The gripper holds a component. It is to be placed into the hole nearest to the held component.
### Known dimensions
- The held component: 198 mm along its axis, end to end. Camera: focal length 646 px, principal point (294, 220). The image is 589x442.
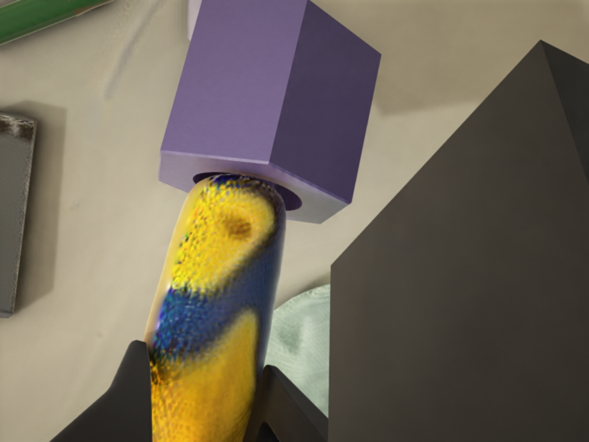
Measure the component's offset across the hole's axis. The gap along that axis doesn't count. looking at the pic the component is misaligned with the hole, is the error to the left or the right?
to the left
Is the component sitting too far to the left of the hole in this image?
Yes
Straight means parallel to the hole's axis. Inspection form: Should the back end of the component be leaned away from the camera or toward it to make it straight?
The back end should be leaned 11° away from the camera.
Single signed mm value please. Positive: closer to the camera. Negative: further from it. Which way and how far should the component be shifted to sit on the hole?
-7.6
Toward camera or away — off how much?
7.6 mm toward the camera.
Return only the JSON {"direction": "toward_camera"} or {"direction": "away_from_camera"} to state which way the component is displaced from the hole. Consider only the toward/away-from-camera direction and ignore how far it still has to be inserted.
{"direction": "toward_camera"}
